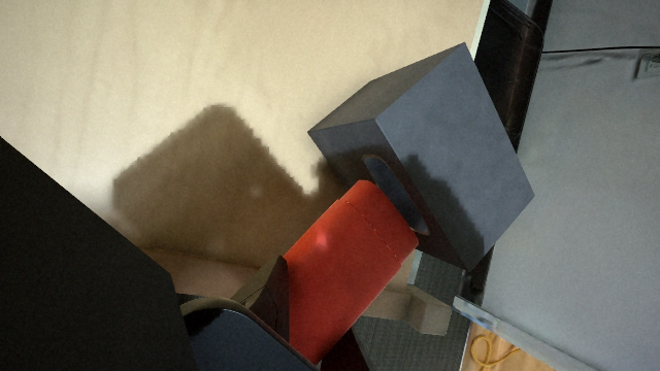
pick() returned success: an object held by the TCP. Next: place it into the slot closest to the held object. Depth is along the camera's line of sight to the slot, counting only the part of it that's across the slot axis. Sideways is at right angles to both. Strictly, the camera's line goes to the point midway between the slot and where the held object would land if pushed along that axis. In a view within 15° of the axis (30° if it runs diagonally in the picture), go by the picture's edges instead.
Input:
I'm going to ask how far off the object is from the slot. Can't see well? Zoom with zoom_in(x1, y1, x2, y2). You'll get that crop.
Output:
zoom_in(230, 90, 470, 330)
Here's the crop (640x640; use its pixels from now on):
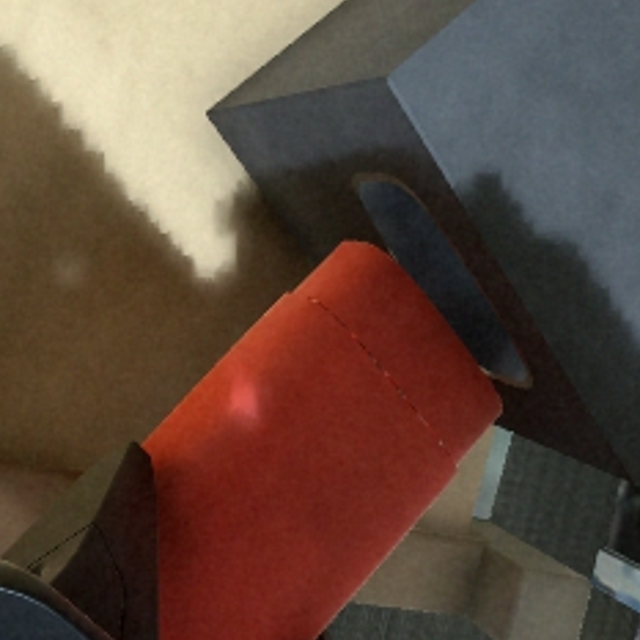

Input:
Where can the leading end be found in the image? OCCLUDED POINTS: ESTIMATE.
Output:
[424, 326]

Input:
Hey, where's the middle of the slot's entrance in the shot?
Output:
[442, 283]

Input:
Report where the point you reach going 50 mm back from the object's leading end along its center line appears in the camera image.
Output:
[218, 553]

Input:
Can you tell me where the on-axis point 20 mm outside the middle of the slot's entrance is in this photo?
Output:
[358, 365]

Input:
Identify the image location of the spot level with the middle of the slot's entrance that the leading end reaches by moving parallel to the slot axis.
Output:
[445, 305]

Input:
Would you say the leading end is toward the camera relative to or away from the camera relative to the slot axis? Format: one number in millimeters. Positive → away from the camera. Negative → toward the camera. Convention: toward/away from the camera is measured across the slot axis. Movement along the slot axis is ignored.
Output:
5.9

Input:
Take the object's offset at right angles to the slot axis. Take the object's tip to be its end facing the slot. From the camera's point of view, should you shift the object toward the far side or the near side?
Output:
The near side

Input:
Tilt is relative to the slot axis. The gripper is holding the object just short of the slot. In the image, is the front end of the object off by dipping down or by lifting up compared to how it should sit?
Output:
up

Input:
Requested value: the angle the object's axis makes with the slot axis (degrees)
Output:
3.1 degrees
